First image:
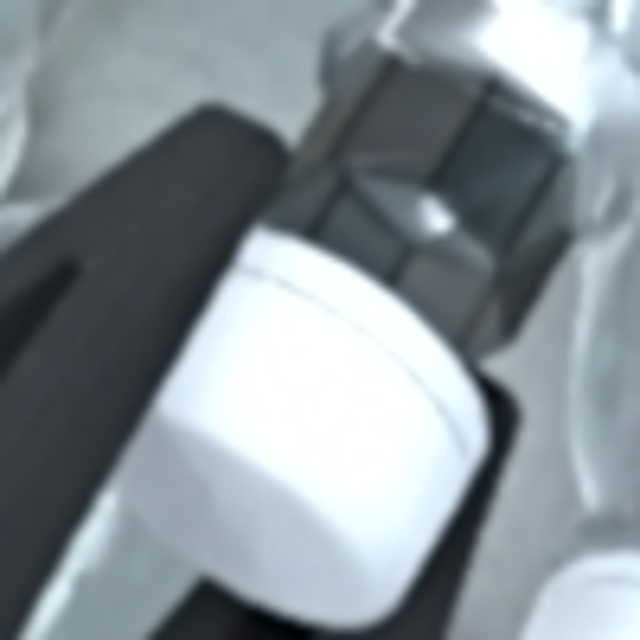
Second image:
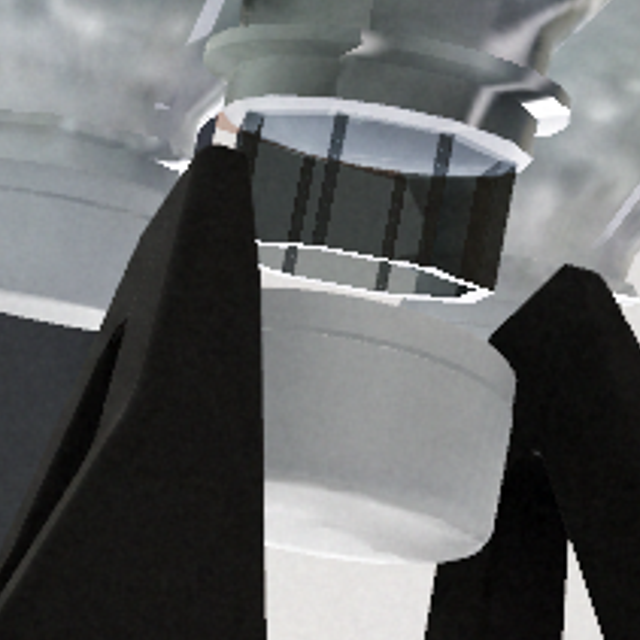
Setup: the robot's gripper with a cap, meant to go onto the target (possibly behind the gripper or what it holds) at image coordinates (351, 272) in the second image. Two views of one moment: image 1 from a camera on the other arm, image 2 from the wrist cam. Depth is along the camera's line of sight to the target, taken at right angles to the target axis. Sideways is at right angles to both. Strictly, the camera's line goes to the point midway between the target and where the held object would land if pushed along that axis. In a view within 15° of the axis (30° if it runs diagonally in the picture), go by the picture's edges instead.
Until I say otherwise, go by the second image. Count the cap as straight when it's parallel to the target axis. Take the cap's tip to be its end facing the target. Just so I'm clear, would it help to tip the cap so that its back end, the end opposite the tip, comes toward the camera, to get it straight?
No
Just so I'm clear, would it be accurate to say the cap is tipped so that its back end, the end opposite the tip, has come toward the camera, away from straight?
Yes
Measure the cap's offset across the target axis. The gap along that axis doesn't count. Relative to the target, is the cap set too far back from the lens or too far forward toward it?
Too far forward toward the lens, 2 mm.
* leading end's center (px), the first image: [335, 349]
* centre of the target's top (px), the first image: [386, 270]
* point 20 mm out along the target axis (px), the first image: [260, 494]
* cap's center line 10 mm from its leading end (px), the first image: [261, 470]
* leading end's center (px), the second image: [337, 349]
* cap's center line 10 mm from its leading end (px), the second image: [316, 468]
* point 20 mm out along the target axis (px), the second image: [306, 514]
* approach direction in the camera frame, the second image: [0.19, -0.98, 0.05]
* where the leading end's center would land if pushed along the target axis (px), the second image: [352, 270]
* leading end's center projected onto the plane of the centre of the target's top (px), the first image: [376, 279]
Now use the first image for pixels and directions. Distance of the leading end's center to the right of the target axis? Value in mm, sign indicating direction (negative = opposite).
0
